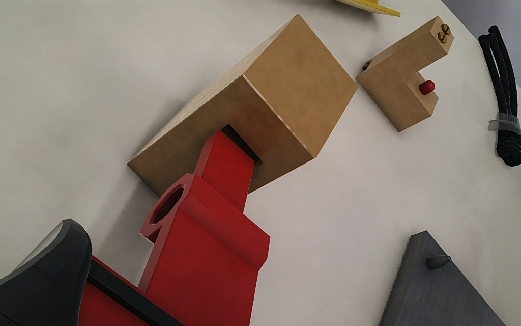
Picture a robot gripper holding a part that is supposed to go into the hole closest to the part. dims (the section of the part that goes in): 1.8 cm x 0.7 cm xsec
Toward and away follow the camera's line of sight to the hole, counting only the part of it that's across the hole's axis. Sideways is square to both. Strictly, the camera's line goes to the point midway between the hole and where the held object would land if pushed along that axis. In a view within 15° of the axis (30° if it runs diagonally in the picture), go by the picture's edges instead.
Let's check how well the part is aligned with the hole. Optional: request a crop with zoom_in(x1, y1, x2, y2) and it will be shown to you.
zoom_in(60, 40, 290, 270)
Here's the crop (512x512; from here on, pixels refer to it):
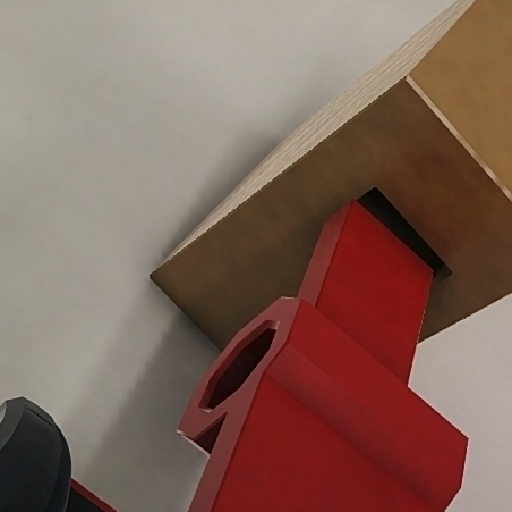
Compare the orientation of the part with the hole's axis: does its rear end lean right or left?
right
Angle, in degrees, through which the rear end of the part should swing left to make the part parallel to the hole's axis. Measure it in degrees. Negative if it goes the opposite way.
12.1
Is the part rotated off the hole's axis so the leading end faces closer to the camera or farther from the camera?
farther
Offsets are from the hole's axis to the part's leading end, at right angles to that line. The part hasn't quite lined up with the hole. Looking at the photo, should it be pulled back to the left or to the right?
It should be pulled back to the right.
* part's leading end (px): (379, 246)
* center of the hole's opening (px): (400, 239)
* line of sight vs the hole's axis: 45.1°
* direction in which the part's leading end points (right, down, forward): [0.12, -0.56, 0.82]
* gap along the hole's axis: 3 mm
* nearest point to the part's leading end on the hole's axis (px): (390, 252)
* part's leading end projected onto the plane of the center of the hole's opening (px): (389, 234)
